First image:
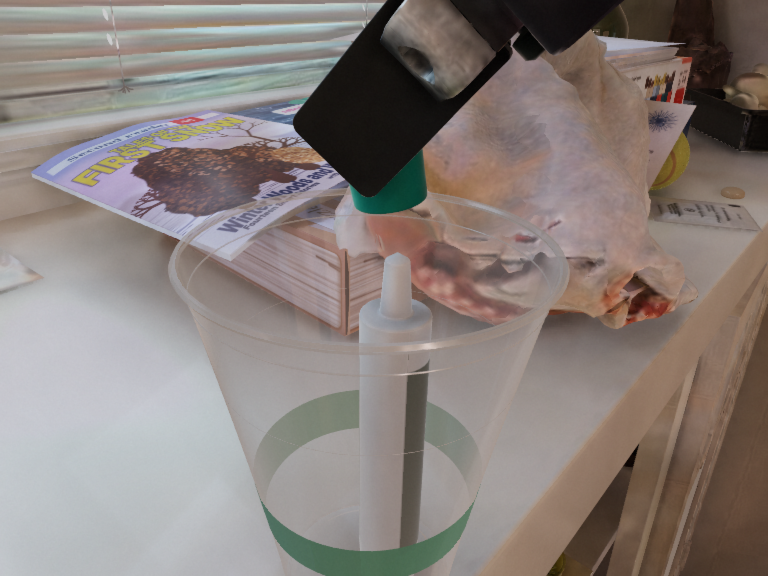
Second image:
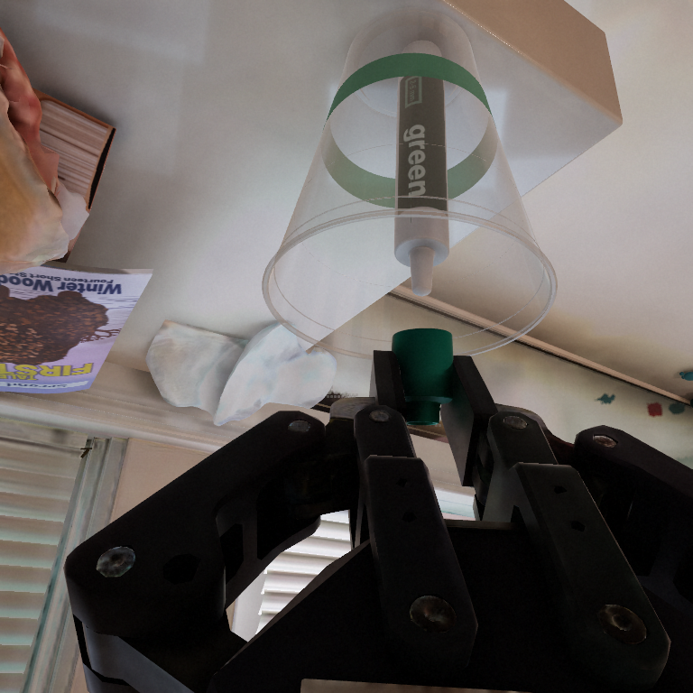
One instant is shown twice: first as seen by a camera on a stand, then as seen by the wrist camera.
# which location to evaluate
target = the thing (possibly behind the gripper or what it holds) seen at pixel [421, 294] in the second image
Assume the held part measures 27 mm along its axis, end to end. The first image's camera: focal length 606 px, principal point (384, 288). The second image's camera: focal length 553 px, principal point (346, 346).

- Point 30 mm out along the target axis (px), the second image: (421, 384)
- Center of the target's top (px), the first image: (397, 254)
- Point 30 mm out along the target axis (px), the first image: (401, 124)
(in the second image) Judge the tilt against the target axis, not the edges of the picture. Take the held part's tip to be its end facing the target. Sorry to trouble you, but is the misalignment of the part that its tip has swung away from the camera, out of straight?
No
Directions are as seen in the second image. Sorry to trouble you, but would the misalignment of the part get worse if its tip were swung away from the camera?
No
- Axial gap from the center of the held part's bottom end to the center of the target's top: 13.0 mm
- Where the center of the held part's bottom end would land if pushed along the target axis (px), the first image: (389, 254)
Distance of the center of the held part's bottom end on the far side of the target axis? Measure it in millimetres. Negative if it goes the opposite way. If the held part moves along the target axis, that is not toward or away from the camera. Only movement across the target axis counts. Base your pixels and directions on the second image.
1.9
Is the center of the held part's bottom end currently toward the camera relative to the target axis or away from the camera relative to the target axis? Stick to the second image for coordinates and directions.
Away
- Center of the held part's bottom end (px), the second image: (421, 334)
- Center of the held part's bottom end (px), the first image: (391, 201)
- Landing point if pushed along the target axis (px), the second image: (421, 297)
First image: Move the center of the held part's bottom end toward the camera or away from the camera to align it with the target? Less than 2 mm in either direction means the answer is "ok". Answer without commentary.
ok
